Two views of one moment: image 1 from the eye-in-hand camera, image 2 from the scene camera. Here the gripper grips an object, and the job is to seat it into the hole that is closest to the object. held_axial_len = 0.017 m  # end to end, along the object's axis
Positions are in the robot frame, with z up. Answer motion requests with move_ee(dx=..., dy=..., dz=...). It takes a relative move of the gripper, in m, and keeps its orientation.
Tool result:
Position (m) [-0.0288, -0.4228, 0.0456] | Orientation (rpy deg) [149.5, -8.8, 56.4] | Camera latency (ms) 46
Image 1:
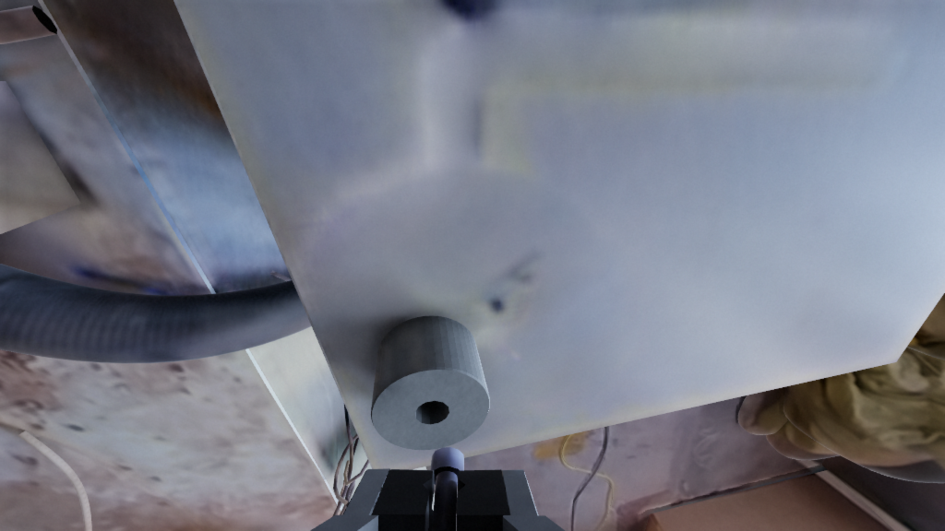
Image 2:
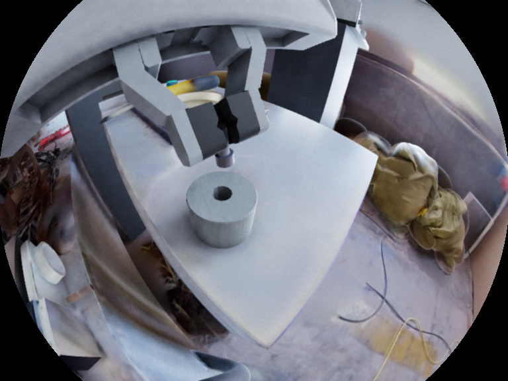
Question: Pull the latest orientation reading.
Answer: [149.5, -8.8, 56.4]
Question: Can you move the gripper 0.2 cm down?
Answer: move_ee(dx=0.0000, dy=0.0000, dz=-0.0020)
